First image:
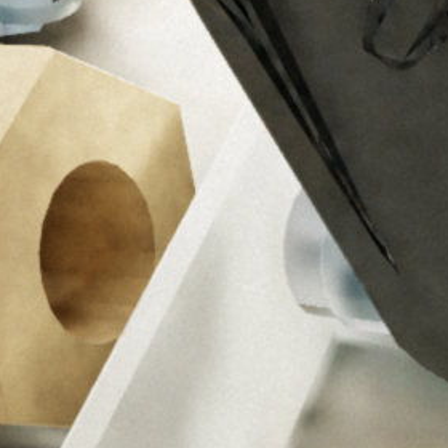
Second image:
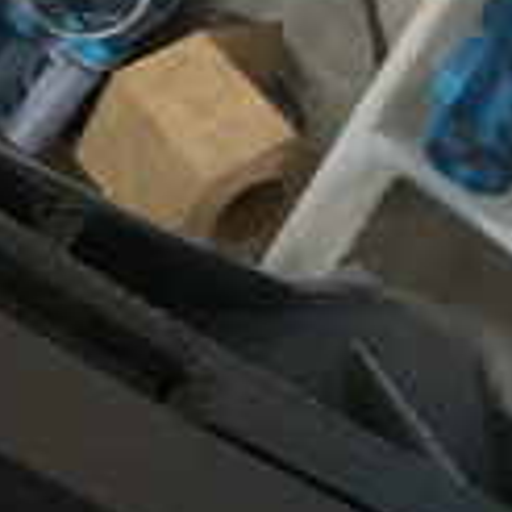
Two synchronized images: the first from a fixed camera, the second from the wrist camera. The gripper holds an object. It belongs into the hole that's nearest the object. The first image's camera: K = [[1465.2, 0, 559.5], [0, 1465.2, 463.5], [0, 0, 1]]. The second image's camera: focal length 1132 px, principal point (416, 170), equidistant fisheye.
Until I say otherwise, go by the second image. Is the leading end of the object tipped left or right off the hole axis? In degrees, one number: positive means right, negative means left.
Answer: 0
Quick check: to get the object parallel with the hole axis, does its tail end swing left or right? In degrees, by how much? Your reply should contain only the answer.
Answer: 0°
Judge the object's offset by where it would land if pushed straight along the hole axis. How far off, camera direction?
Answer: 2.0 mm too close to the camera.
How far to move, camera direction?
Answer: 2.0 mm away from the camera.
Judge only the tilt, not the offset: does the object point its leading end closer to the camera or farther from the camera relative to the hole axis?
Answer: Closer
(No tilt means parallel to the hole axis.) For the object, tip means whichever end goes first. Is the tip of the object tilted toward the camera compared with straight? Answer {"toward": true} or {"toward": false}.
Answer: {"toward": true}
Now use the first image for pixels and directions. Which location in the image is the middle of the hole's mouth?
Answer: (100, 253)
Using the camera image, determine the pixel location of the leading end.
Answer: (318, 242)
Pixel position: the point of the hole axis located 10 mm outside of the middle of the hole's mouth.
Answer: (202, 263)
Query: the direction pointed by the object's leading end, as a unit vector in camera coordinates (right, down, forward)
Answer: [-0.94, -0.16, 0.32]
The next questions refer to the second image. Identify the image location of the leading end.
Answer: (329, 288)
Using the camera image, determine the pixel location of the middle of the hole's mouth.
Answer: (247, 213)
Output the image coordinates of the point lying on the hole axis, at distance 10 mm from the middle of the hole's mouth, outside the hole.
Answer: (284, 256)
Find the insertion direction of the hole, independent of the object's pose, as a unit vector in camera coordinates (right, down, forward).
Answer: [-0.65, -0.65, 0.38]
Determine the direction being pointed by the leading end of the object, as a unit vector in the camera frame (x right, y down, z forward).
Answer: [-0.66, -0.67, 0.35]
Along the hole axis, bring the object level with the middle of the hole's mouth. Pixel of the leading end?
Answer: (252, 201)
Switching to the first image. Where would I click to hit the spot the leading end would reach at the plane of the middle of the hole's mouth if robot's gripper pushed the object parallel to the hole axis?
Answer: (110, 224)
